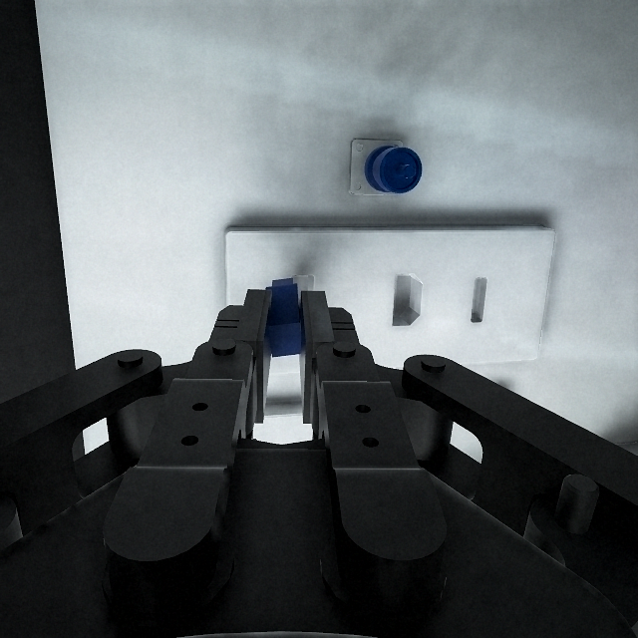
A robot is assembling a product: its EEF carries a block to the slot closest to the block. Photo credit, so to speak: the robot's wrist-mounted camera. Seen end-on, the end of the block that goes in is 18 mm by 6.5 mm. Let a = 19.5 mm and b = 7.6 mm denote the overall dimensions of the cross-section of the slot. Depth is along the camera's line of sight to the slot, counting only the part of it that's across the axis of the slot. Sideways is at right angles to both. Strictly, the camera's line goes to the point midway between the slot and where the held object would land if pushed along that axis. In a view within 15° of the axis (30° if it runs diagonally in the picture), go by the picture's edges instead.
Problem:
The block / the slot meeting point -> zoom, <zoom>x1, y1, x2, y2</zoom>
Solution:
<zoom>210, 250, 350, 390</zoom>
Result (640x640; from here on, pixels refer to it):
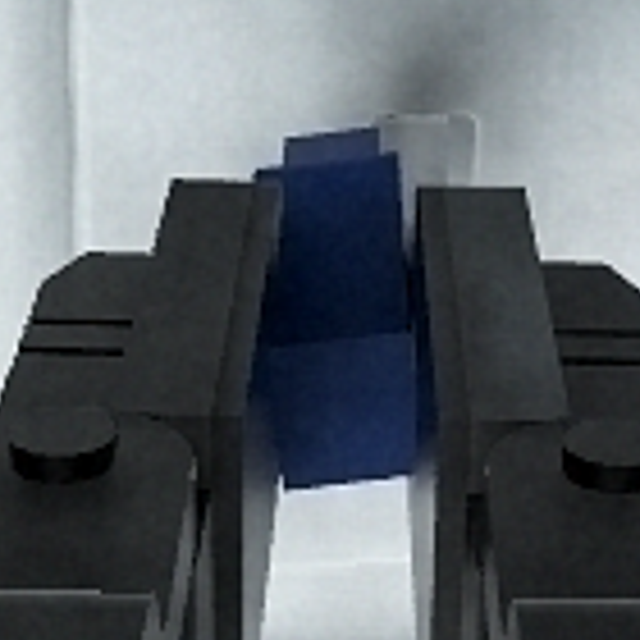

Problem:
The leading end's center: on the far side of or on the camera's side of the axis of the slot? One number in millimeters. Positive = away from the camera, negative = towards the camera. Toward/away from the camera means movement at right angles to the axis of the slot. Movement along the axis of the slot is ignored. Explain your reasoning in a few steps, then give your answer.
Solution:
Leading end at [349, 254], slot at [422, 246]
Gap along the axis ≈ 8.6 mm
Pushed straight in, it lands at [332, 222]
Its miss has a component of 66.8 px towards the camera
Scale that way ≈ 13.1 px/mm
Offset = 66.8 / 13.1 = 5.1 mm
Answer: -5.1

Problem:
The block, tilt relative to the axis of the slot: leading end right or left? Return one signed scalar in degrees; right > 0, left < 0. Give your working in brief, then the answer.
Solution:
Leading end at [349, 254]
20 mm back along its center line: [346, 371]
If it were straight, that would be at [396, 341]
The difference has a component of 59.0 px left
At about 16.15 px/mm, that's 59.0 / 16.15 = 3.7 mm
Its back end leans asin(3.7 / 20) = 11° that way, so its leading end points right
Answer: 11

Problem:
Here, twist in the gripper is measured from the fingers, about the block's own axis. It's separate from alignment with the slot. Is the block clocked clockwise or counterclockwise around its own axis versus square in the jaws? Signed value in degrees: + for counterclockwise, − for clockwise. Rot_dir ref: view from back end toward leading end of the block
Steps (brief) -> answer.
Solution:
Across its leading end, its midline runs from [303, 260] to [396, 248]
Square in the fingers, that would run from [302, 253] to [396, 255]
So it's rolled about 9° counterclockwise
Answer: 9

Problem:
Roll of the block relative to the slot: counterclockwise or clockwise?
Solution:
Counterclockwise
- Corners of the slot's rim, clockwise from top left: [372, 117], [475, 115], [470, 371], [369, 375]
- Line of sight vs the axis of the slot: 18°
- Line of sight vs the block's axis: 21°
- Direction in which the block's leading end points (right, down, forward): [-0.04, -0.39, 0.92]
